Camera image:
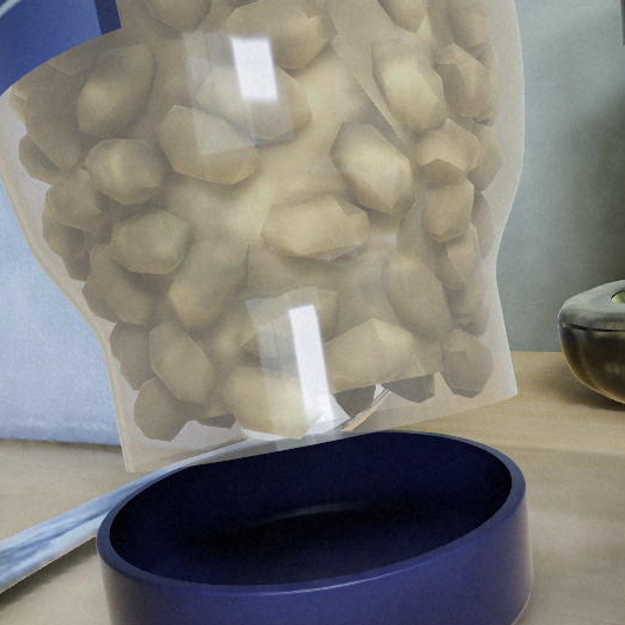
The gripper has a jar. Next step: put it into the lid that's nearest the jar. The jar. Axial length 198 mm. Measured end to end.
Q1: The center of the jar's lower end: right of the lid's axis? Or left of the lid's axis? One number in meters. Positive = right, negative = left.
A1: 0.003
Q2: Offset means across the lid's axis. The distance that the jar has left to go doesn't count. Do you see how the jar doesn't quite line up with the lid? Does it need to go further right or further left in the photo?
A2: It needs to go further left.
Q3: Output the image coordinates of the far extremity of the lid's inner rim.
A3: (307, 436)
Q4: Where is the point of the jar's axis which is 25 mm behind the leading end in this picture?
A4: (294, 278)
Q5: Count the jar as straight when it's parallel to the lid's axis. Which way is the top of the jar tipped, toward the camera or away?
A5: away
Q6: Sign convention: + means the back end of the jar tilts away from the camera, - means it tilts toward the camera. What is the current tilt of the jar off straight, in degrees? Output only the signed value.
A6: +14.0
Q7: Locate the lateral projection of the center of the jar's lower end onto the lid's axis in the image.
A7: (305, 437)
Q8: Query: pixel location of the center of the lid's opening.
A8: (312, 491)
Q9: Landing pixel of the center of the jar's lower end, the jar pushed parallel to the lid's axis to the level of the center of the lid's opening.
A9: (331, 486)
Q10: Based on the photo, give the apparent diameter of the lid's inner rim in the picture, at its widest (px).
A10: 405
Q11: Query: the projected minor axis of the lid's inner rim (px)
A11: 143
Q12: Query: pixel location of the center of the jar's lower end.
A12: (324, 433)
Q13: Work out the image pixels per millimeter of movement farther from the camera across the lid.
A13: 2.2
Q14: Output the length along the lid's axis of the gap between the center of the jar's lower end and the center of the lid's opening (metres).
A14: 0.009
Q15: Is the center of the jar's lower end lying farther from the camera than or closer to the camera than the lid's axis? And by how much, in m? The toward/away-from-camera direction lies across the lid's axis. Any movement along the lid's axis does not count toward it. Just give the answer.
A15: 0.001 m farther
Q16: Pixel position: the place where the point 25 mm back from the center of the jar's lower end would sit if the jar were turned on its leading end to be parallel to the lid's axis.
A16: (304, 275)
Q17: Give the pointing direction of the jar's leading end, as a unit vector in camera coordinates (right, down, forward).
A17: [0.19, 0.98, -0.07]
